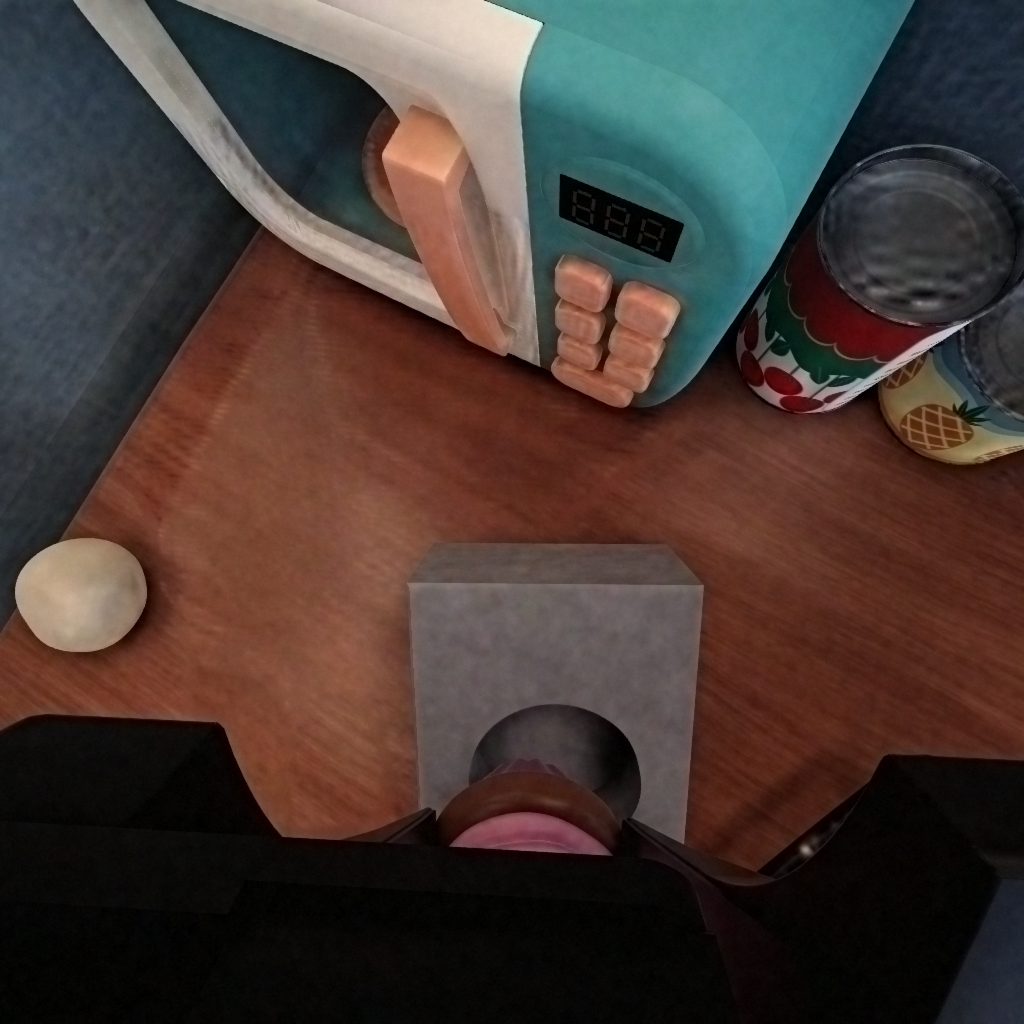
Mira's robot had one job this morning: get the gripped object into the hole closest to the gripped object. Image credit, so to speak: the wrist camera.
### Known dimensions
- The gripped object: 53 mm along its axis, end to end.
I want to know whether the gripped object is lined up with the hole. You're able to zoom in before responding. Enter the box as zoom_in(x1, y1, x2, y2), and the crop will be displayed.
zoom_in(290, 530, 710, 950)
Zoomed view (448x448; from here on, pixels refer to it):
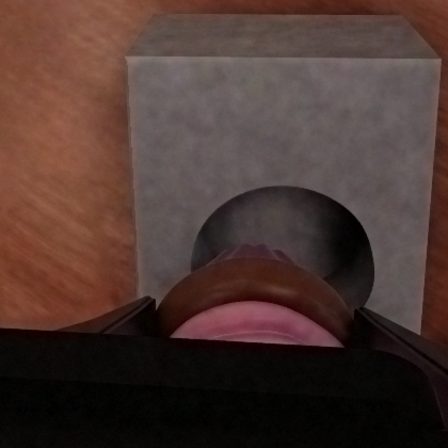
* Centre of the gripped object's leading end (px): (253, 282)
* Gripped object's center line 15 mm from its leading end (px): (253, 326)
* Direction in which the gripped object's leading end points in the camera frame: [0.03, -0.23, 0.97]
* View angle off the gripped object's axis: 42°
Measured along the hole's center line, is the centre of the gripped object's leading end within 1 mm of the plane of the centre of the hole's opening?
No
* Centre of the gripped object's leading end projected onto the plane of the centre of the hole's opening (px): (253, 267)
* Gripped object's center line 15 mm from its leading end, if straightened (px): (252, 325)
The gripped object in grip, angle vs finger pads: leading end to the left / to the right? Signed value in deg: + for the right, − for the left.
-1
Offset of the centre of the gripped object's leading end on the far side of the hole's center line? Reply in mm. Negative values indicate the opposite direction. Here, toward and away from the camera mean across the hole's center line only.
-0.3
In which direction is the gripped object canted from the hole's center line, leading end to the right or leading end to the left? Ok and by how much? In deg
Left, 1°
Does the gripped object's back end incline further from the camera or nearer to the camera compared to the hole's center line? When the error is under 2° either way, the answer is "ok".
ok
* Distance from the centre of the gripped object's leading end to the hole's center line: 8.4 mm
